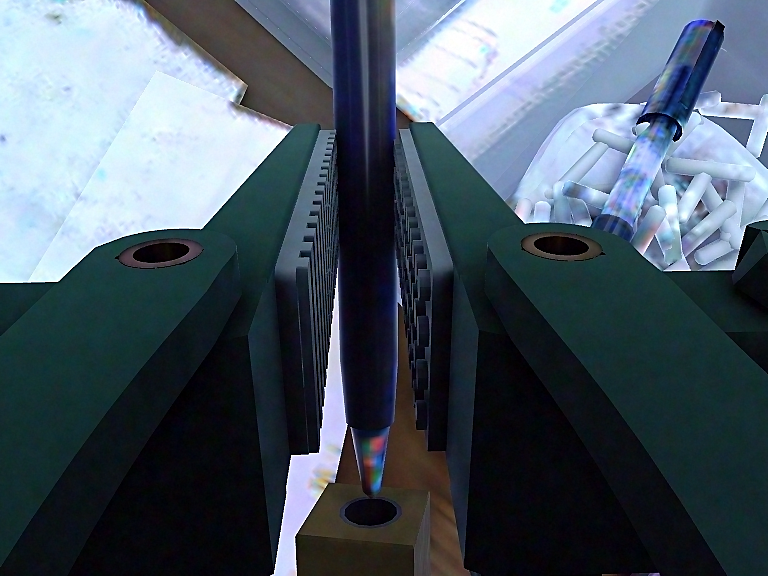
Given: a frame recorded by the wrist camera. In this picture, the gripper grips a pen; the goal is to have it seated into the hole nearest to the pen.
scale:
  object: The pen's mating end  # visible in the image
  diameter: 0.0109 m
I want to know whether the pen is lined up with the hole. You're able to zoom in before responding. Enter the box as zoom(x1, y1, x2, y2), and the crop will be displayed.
zoom(240, 320, 480, 560)
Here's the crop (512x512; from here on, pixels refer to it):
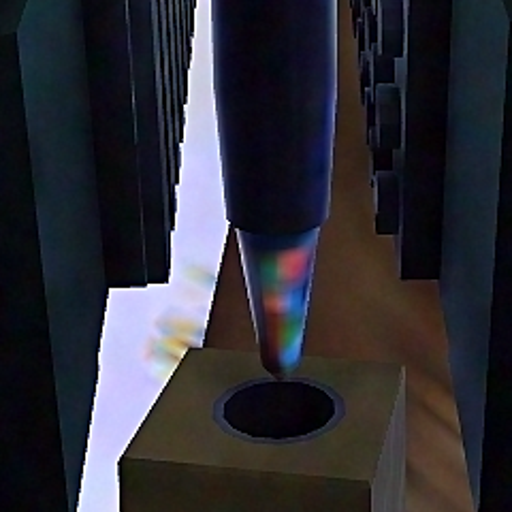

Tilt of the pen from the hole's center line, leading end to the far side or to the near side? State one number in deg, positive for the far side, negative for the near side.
4

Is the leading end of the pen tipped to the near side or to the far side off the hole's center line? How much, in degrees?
4° to the far side

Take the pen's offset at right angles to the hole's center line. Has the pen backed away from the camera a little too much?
Yes

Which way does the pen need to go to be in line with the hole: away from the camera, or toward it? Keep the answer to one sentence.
It needs to go toward the camera.
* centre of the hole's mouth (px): (278, 408)
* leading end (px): (280, 377)
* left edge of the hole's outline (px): (221, 410)
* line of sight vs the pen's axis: 58°
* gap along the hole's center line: 2.5 mm
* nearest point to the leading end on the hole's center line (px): (278, 385)
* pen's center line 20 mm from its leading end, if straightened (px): (275, 192)
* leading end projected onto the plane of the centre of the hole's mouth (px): (280, 400)
